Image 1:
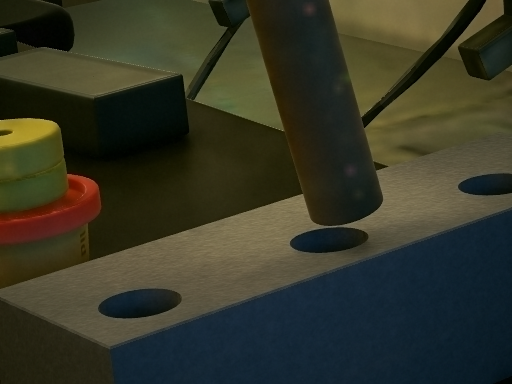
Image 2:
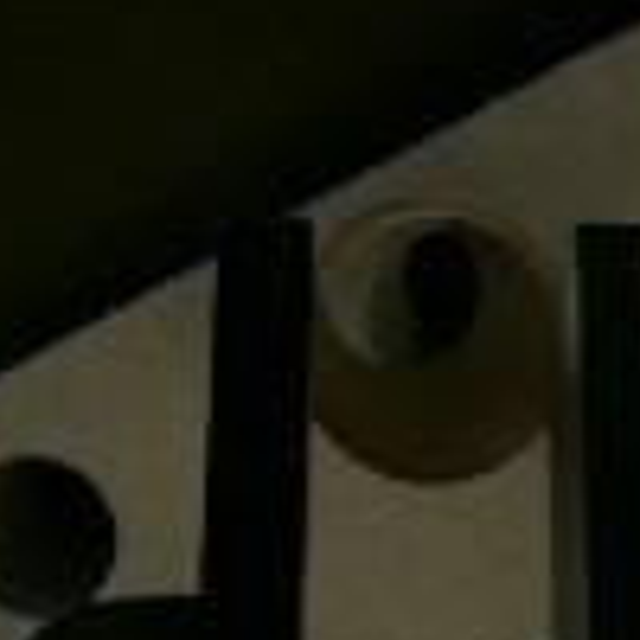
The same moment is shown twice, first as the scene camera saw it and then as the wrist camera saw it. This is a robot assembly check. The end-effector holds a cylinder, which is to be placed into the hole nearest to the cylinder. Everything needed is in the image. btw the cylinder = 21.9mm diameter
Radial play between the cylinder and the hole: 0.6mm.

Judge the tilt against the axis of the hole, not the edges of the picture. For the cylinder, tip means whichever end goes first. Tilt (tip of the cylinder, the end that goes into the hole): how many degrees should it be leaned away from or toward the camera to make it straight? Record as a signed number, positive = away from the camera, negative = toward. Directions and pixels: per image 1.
-8°
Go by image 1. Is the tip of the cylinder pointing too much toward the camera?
No
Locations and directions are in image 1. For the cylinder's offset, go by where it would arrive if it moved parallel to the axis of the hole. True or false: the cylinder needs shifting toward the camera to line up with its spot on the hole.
False
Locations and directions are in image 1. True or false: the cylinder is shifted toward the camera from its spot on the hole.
True
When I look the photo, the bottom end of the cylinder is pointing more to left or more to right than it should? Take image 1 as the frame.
right
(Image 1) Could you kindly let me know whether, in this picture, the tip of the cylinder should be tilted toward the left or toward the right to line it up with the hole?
The tip should be tilted toward the left.
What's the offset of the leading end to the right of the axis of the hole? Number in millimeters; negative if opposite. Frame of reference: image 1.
6.0
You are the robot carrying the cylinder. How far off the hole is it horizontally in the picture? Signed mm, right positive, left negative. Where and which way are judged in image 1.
+6.0 mm
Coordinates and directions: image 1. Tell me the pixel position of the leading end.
(346, 207)
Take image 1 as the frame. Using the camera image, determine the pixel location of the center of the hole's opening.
(329, 239)
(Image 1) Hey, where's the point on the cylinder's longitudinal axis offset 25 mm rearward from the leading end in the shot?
(324, 130)
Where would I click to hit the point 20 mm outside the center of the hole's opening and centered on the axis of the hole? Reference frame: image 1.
(322, 174)
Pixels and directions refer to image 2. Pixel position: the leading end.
(401, 288)
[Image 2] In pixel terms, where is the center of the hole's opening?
(453, 317)
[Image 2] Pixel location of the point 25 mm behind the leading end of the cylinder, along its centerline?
(408, 299)
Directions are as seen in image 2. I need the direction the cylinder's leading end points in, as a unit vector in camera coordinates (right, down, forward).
[-0.04, -0.01, 1.00]
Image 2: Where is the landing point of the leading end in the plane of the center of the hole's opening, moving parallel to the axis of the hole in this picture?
(413, 275)
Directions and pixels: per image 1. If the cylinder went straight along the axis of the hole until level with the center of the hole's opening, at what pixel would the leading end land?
(349, 242)
